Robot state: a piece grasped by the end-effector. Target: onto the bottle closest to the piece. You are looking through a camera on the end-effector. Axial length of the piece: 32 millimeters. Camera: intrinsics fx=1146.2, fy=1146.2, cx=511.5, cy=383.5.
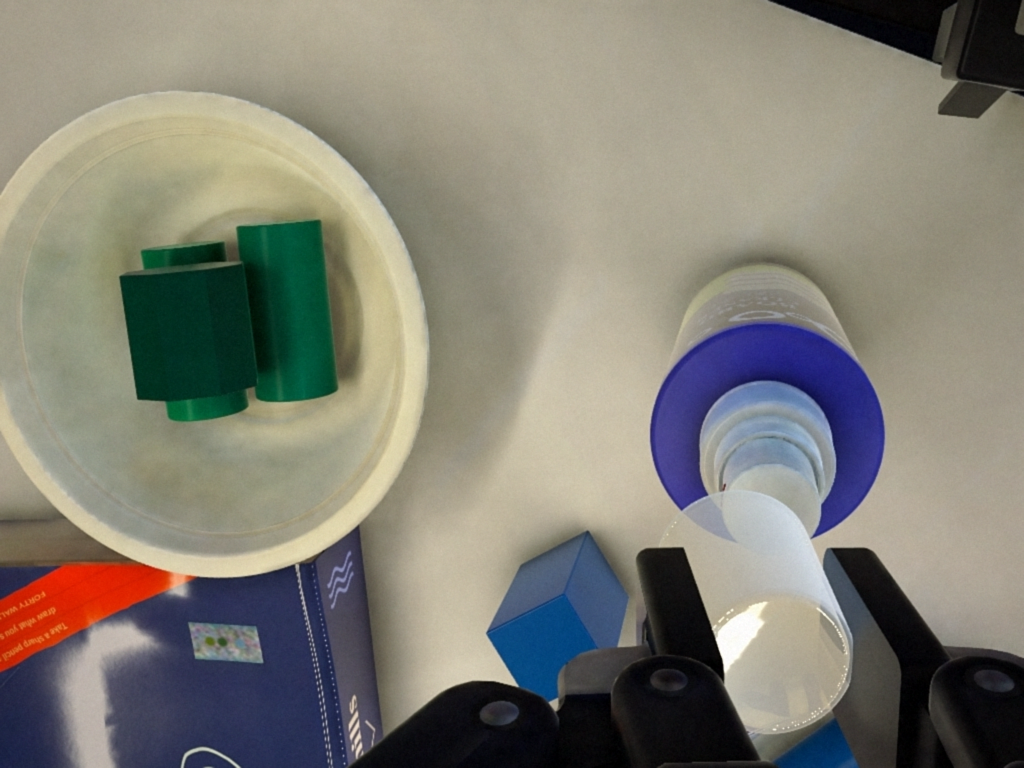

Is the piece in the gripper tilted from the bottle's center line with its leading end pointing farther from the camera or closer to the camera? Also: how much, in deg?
Closer, 5 degrees

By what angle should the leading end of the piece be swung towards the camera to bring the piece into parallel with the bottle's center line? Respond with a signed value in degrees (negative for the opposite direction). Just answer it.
-5

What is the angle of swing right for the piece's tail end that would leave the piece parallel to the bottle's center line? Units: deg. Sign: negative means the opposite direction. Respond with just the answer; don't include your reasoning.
-10

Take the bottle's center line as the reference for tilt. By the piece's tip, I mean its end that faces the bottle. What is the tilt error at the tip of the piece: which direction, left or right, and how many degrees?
Left, 10°
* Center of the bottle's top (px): [771, 510]
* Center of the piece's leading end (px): [733, 561]
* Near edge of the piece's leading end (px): [733, 489]
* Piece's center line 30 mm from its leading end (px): [772, 660]
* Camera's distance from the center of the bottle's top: 21.0 cm
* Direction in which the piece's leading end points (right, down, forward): [0.01, -0.29, 0.96]
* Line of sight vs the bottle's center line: 18 degrees
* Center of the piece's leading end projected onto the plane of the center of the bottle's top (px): [735, 512]
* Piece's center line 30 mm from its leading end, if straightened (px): [731, 641]
